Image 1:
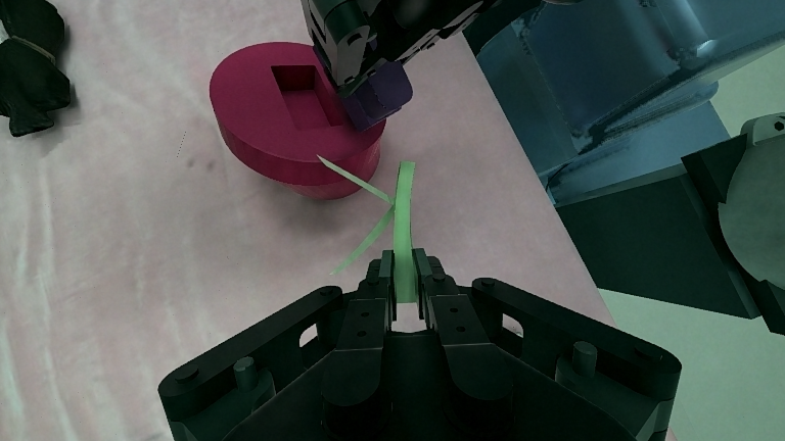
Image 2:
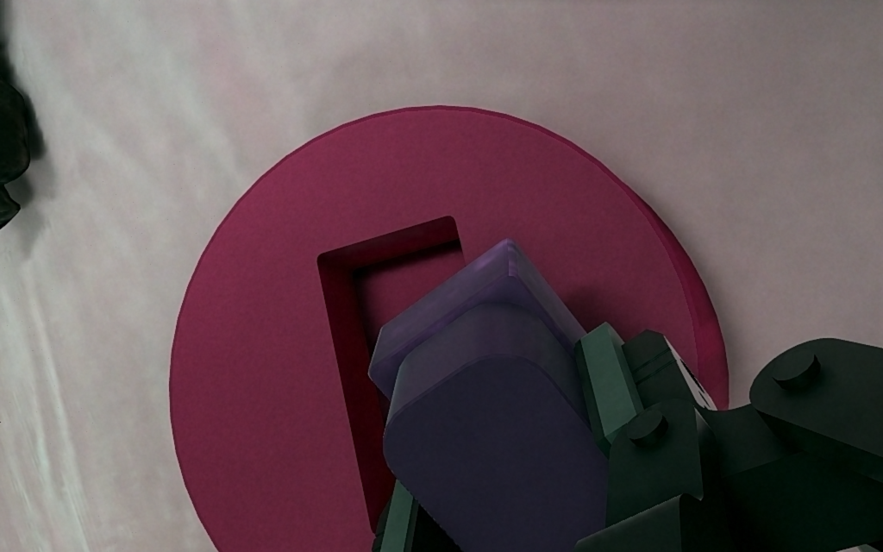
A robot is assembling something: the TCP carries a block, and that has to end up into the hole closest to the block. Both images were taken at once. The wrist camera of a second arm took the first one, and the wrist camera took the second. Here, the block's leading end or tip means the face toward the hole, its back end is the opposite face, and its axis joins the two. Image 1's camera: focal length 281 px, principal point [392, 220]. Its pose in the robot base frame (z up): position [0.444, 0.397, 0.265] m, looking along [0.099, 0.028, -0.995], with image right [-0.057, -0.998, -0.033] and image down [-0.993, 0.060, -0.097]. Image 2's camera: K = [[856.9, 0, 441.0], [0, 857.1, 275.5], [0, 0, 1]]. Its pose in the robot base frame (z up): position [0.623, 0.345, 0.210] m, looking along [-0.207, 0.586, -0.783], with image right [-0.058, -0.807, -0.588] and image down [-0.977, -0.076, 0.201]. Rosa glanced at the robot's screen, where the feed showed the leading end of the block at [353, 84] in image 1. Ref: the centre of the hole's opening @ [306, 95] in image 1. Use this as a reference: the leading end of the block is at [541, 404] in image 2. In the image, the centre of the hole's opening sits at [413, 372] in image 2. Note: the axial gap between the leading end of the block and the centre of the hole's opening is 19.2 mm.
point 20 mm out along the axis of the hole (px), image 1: [307, 70]
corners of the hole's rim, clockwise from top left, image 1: [269, 65], [314, 65], [344, 125], [296, 130]
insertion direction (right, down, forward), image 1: [-0.29, 0.46, 0.84]
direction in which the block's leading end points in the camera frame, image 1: [-0.51, -0.02, 0.86]
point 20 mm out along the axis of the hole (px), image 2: [384, 368]
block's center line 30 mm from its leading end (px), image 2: [551, 493]
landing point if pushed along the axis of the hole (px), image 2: [554, 404]
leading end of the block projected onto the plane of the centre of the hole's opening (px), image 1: [349, 105]

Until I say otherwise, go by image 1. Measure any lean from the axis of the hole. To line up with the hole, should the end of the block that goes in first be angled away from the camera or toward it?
toward

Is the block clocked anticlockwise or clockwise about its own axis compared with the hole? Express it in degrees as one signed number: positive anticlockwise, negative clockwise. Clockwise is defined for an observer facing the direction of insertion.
+20

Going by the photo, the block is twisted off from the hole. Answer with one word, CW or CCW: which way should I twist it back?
CW

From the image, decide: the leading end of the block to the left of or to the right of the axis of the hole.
right

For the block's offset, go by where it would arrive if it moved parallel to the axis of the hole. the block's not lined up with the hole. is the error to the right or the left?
to the right

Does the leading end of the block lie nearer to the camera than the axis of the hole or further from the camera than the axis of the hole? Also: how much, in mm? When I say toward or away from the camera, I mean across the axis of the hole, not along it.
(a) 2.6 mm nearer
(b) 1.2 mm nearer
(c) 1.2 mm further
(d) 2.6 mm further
b

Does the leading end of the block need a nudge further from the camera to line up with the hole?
yes

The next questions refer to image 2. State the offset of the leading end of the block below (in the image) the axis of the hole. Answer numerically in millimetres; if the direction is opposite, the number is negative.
+7.2

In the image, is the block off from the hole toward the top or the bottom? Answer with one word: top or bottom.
bottom

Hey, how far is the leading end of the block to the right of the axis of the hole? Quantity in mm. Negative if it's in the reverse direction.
+31.8
